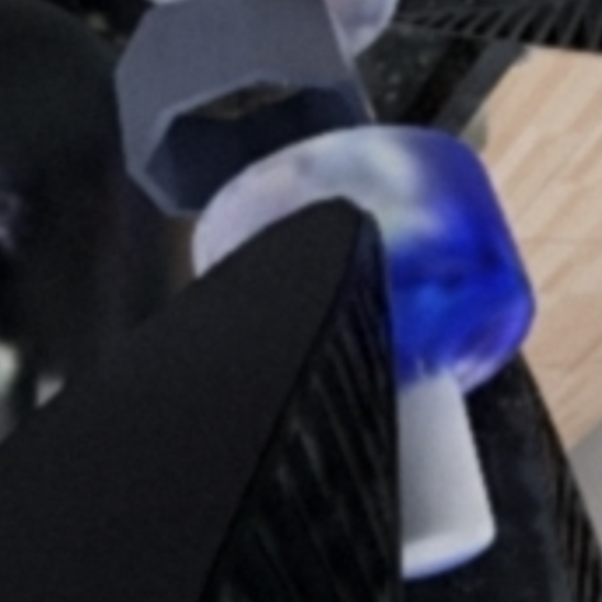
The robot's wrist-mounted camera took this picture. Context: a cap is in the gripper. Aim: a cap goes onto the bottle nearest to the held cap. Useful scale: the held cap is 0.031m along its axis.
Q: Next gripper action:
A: Move the cap 6.5 mm to the left and 7.1 mm nearer to the camera. Then push it straight on.
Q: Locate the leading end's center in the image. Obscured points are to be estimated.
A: (342, 216)
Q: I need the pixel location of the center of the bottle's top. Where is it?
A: (256, 150)
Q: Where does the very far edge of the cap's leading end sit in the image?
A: (357, 287)
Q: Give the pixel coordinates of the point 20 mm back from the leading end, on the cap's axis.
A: (397, 417)
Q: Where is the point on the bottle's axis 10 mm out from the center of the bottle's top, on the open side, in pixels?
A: (277, 241)
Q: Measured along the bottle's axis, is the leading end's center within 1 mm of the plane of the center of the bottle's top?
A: no
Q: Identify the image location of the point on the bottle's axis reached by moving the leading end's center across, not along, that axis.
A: (267, 197)
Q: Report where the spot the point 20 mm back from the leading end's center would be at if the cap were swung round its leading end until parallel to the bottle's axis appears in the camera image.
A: (399, 417)
